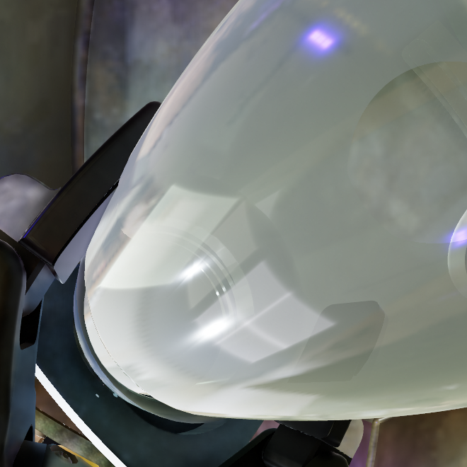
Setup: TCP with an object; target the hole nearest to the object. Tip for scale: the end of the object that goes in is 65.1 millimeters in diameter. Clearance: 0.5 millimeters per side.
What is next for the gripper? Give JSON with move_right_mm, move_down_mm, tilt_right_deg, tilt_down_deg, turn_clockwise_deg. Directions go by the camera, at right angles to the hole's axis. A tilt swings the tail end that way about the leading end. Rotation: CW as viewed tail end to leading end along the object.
{"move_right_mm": 16.1, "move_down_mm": 8.0, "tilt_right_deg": -3, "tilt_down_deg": -5, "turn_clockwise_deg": 0}
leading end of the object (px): [155, 322]
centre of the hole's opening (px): [188, 351]
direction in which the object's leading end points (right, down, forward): [-0.53, 0.30, 0.79]
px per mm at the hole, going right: 2.3
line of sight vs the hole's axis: 30°
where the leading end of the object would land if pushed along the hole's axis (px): [151, 325]
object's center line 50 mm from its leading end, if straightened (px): [231, 258]
